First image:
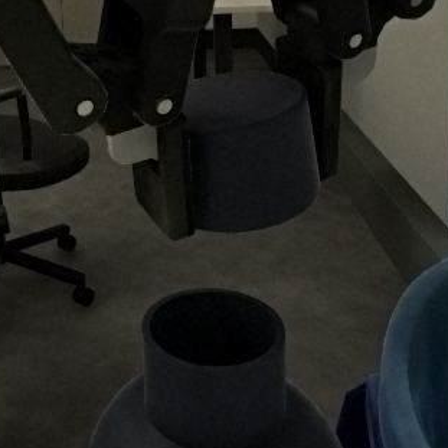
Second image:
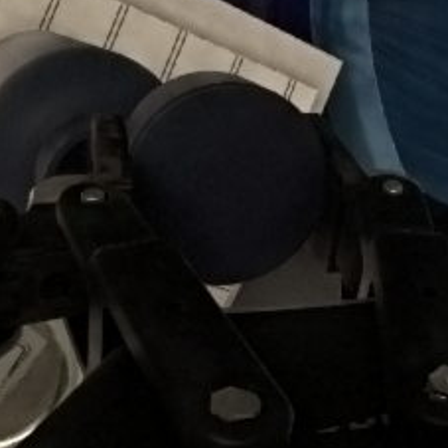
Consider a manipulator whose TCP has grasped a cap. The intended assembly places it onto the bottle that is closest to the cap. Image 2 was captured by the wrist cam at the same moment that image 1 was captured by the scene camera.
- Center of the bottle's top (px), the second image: (110, 191)
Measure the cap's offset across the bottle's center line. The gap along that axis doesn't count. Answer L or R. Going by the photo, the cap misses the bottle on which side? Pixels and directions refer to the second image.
R
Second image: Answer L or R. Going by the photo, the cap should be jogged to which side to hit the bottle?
L
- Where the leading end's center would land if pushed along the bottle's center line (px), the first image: (242, 284)
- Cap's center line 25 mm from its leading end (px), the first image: (226, 109)
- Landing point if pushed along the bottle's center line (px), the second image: (174, 139)
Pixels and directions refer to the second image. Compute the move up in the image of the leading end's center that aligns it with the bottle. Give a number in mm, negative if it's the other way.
-13.5
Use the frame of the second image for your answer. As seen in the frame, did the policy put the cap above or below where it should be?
Above
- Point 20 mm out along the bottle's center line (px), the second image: (126, 211)
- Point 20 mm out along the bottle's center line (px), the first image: (210, 253)
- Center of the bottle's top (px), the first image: (212, 325)
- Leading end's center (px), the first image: (241, 193)
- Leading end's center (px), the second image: (206, 159)
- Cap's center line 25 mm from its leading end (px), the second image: (225, 184)
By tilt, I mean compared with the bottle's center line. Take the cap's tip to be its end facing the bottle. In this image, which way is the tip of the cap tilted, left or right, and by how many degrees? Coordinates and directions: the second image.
Right, 9.7 degrees
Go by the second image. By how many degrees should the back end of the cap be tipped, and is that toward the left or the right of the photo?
9.7°, toward the right.
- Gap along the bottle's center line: 27.4 mm
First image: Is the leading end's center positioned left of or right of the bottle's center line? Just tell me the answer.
Right
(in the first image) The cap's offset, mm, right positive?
8.2 mm
